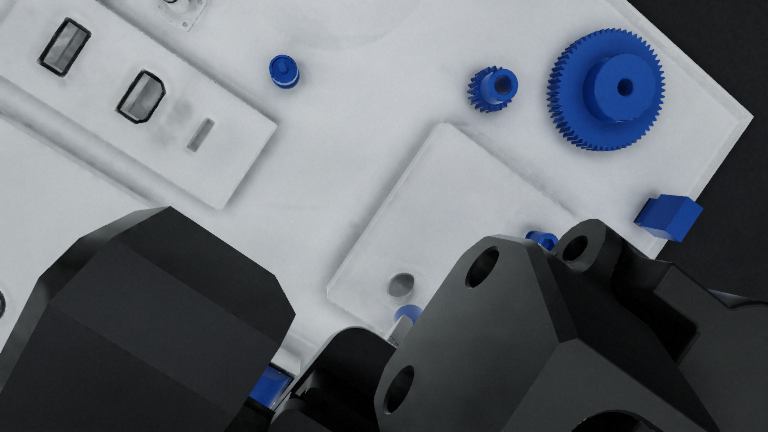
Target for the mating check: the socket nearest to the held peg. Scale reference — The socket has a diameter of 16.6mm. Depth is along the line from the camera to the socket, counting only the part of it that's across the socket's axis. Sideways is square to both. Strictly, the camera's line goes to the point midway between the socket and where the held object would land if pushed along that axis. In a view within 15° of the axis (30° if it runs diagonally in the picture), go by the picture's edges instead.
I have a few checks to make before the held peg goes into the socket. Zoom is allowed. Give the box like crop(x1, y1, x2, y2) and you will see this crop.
crop(350, 240, 450, 340)
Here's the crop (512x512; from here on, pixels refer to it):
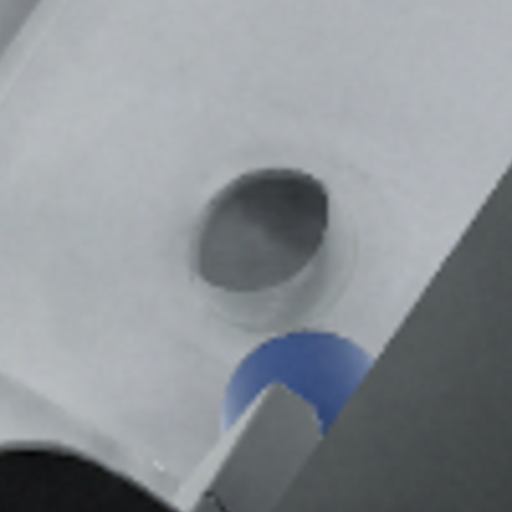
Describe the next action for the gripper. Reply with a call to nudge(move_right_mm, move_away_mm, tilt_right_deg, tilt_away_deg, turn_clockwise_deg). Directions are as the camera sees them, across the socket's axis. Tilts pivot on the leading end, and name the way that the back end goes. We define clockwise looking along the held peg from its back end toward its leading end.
nudge(5.3, -6.7, 6, 1, 0)
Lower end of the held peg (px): [306, 411]
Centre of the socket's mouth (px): [274, 251]
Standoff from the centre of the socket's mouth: 21.2 mm
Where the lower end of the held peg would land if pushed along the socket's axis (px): [262, 334]
